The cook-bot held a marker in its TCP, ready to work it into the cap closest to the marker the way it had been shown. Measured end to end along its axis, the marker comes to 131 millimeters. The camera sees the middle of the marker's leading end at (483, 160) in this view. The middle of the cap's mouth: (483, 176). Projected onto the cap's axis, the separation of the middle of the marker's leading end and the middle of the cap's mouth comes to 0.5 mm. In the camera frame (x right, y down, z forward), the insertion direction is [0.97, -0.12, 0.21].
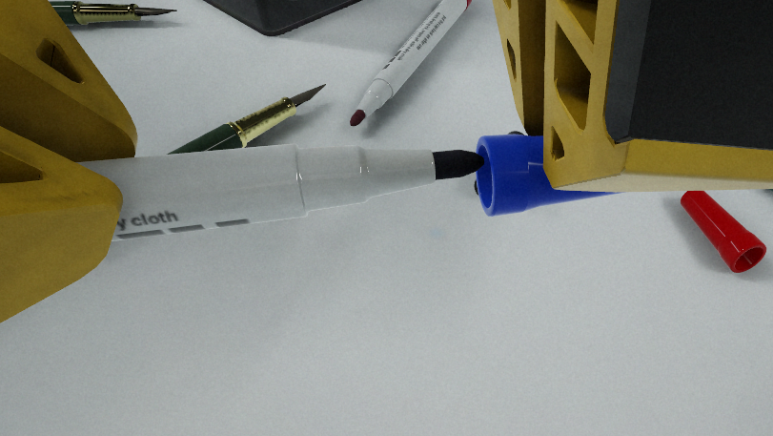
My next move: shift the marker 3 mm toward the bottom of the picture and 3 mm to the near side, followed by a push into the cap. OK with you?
Not yet. That move goes the wrong way. Move the marker 3 mm toward the bottom of the picture and 3 mm to the far side. Then slide it straight in.

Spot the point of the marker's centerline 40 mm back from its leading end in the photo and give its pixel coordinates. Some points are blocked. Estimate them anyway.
(227, 188)

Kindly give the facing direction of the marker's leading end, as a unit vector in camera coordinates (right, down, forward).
[0.97, -0.13, 0.20]

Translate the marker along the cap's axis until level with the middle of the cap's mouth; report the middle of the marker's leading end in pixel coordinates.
(486, 160)

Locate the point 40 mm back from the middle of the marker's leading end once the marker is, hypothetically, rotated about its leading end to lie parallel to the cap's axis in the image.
(226, 184)

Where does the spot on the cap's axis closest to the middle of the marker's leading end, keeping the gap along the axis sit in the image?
(481, 177)
